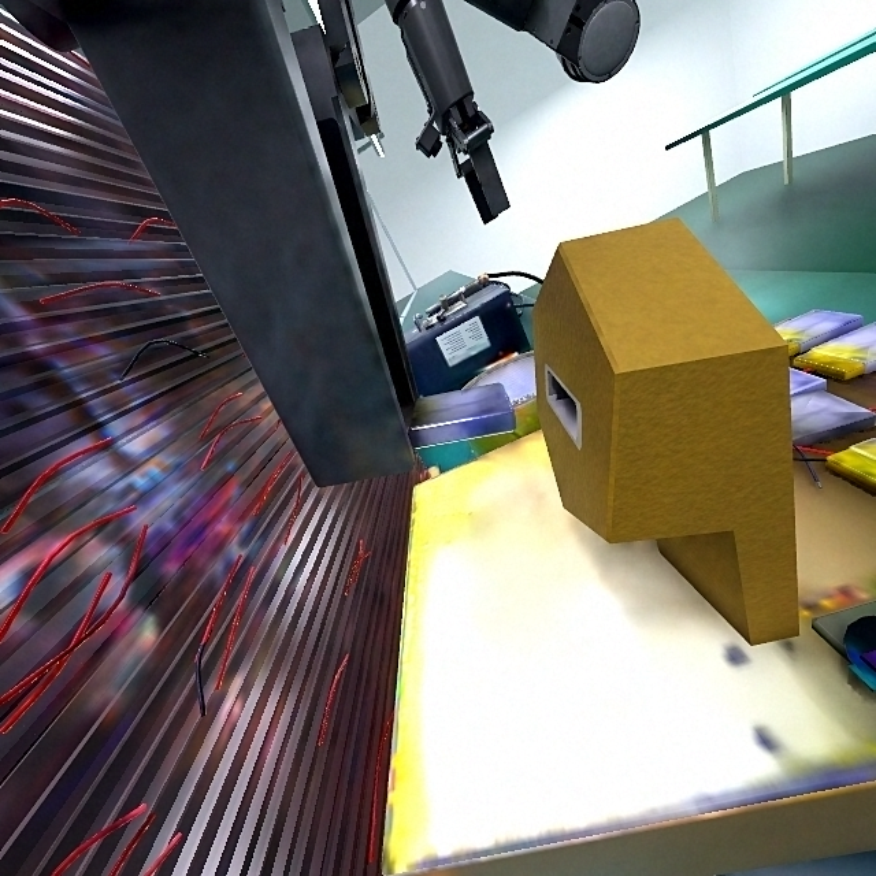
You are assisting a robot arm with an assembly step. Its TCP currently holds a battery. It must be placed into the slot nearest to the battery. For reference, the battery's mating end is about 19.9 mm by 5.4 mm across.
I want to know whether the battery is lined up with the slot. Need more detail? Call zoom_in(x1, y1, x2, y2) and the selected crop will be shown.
zoom_in(220, 150, 700, 630)
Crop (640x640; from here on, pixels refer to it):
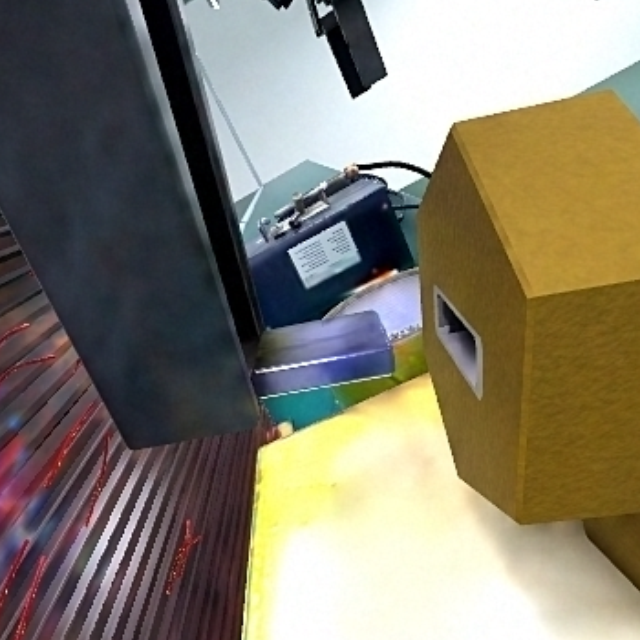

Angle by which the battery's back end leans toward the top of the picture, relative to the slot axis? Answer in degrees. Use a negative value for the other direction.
-1

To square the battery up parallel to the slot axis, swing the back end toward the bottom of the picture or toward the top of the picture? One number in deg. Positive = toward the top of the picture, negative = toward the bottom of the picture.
1

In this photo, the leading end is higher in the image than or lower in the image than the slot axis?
higher

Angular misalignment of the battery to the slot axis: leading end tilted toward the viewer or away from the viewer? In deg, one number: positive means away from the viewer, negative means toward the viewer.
0

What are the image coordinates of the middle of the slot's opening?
[454, 335]

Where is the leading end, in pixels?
[386, 338]

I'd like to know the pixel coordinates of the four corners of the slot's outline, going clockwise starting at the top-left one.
[437, 291], [476, 339], [476, 390], [438, 333]

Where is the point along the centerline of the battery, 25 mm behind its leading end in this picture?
[249, 364]

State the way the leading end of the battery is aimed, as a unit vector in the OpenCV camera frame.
[0.98, -0.18, -0.13]

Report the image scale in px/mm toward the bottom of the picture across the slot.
5.7

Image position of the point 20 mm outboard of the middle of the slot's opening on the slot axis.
[340, 354]

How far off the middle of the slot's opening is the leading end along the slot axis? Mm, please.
11.7 mm

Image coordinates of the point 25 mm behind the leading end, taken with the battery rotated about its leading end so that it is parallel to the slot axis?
[248, 360]

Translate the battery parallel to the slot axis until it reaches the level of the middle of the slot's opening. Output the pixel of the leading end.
[454, 327]
